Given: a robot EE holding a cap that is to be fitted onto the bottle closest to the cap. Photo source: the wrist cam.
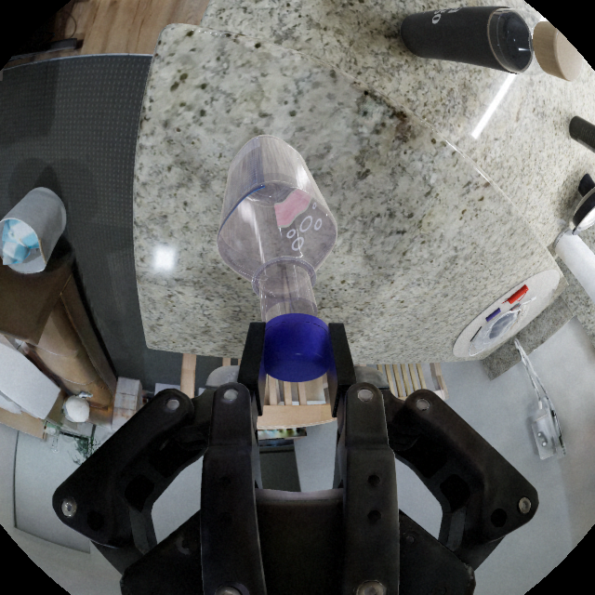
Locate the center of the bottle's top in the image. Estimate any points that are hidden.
(289, 315)
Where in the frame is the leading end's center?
(296, 332)
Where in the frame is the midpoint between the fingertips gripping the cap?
(295, 338)
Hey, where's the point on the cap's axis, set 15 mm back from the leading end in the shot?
(295, 361)
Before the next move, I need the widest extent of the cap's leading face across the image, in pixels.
65 px
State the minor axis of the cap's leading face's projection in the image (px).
35 px
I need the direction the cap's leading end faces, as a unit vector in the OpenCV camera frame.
[0.00, -0.76, 0.65]
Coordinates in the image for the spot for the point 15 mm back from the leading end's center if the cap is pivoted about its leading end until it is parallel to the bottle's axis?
(301, 361)
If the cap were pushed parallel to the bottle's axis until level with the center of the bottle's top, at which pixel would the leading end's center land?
(294, 324)
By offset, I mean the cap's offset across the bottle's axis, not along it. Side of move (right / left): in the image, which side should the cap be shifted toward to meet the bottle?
Left
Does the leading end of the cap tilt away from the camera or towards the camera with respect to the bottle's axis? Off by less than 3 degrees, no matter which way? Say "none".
none
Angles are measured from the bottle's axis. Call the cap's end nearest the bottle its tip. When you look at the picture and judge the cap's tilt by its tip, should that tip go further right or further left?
The tip should go further left.
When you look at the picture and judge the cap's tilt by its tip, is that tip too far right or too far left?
The tip is too far right.
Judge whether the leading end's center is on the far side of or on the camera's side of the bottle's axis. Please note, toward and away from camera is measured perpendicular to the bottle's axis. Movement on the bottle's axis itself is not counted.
Far side
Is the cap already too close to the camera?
No
